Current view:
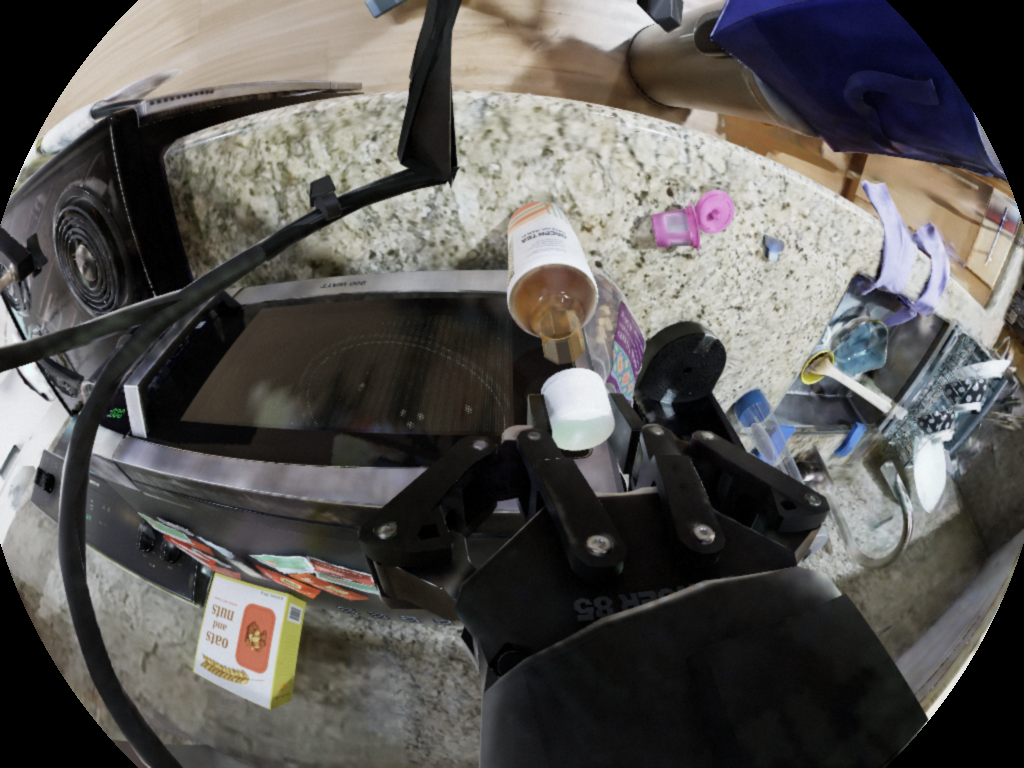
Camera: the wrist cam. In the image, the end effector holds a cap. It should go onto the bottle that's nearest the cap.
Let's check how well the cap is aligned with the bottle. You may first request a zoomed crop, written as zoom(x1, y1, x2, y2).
zoom(490, 200, 690, 400)
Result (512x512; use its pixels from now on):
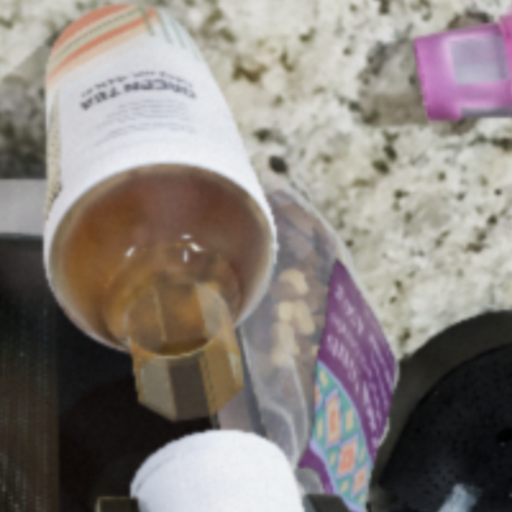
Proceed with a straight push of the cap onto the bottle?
Not yet. Tilt the cap's back end 3° to the near side, pivoting on its leading end. Move the cap 0.0084 m to the far side. Then guide it straight on.
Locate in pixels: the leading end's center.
[211, 489]
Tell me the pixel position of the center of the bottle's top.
[189, 378]
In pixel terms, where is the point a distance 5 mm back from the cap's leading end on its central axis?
[214, 509]
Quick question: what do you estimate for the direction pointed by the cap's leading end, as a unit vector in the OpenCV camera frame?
[-0.01, -0.73, 0.69]
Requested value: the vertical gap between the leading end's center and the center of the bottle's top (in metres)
0.0440
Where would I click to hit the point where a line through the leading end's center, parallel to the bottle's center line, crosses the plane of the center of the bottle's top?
[183, 349]
